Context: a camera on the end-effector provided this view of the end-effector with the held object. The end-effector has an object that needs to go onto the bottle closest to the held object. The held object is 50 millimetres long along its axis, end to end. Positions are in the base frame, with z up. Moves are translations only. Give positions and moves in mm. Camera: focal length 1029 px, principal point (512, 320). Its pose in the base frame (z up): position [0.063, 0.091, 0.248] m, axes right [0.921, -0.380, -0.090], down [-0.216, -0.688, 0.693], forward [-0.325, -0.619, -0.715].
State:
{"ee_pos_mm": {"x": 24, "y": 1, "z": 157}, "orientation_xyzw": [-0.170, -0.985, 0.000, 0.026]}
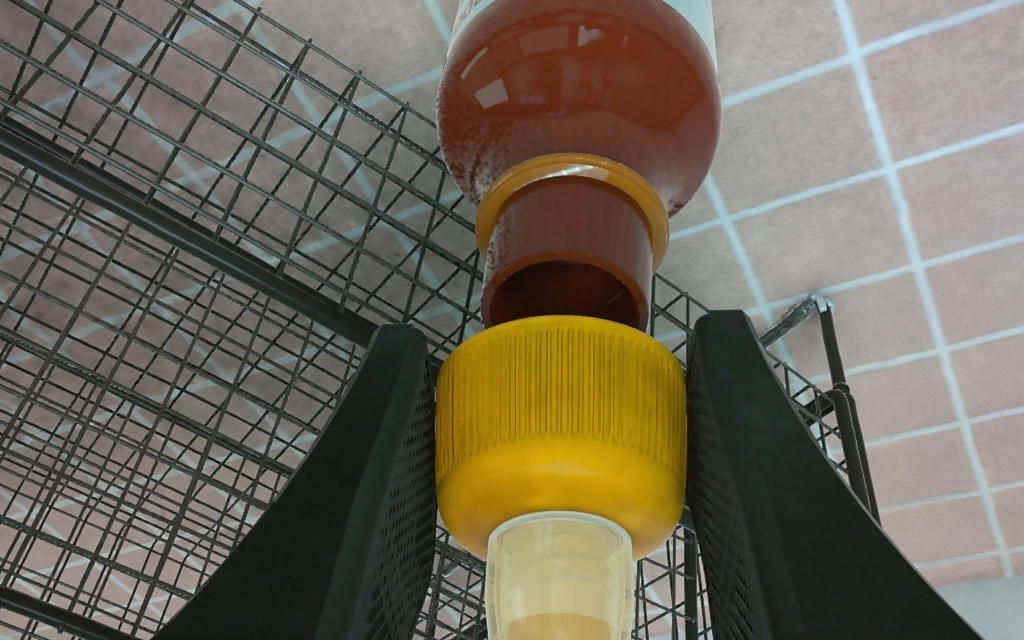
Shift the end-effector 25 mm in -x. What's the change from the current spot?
{"x": -25, "y": 0, "z": 0}
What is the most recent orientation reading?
[-0.170, -0.985, 0.000, 0.026]
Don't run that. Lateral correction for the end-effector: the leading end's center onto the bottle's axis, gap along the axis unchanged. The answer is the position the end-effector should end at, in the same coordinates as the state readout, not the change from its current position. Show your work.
Now at {"x": 24, "y": 1, "z": 157}
Move by {"x": -1, "y": -2, "z": 0}
x: 24 - 1 = 23
y: 1 - 2 = -1
z: 157 + 0 = 157
So: {"x": 23, "y": -1, "z": 157}
